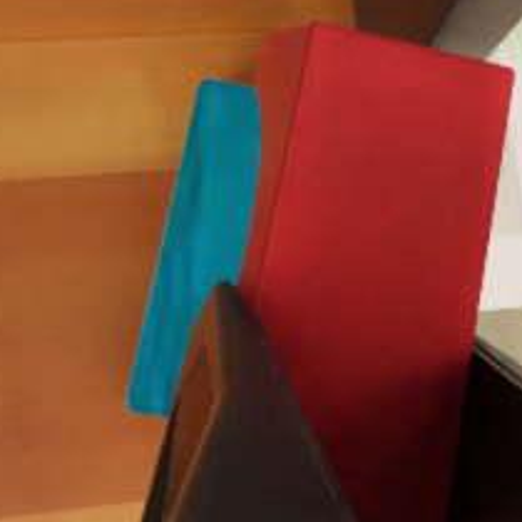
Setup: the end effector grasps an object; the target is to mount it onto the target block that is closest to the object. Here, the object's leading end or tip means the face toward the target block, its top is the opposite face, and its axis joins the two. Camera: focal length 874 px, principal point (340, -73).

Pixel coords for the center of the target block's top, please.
(247, 244)

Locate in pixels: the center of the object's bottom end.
(314, 240)

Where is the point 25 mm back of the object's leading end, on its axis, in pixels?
(366, 274)

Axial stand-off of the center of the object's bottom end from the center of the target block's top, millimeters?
Can't tell exactly from nearly end-on: roughly 12 to 30 mm. A look from the side would help.

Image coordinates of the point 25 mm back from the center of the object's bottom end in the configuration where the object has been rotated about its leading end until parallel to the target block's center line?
(336, 222)

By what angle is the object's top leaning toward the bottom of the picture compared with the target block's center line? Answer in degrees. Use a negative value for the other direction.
15

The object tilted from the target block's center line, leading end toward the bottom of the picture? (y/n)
No

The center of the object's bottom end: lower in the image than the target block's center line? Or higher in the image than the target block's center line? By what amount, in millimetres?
Lower, 1.1 mm

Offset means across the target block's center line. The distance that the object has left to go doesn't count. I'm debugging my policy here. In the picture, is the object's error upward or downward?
Downward

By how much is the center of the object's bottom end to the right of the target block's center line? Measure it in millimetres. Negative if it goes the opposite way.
9.7

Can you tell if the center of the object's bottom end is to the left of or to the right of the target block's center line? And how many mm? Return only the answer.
Right, 9.7 mm

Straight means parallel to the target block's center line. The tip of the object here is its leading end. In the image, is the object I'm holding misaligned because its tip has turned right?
No

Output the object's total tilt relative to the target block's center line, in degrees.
17°
